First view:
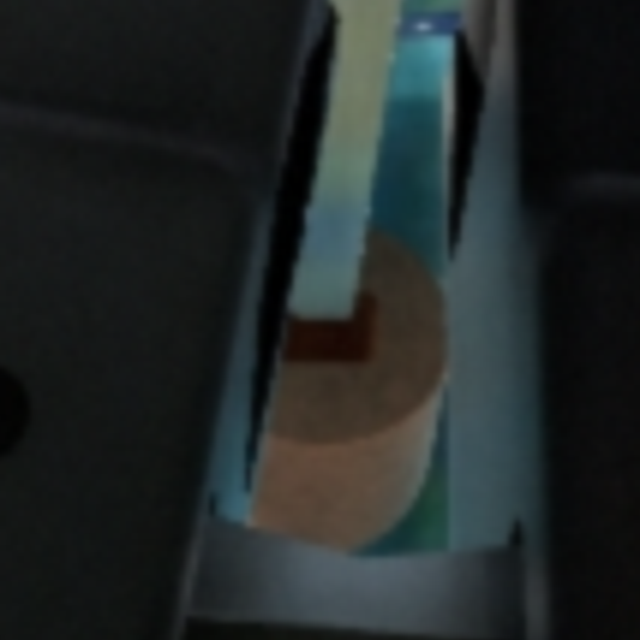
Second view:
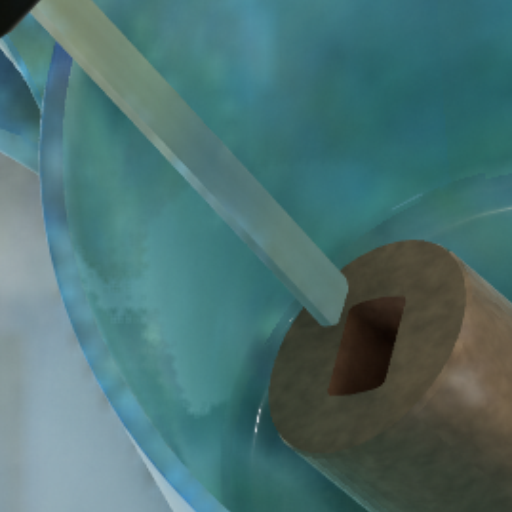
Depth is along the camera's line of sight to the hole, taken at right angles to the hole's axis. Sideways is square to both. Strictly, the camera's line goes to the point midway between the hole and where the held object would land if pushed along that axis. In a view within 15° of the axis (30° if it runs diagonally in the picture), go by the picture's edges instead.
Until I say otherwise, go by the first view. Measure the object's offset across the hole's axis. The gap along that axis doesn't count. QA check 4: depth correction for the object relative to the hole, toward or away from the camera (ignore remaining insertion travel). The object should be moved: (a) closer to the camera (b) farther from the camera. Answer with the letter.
b
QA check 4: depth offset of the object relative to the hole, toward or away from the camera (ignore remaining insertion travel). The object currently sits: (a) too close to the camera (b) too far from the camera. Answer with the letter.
a
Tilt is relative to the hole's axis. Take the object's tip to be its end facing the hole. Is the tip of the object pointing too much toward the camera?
No
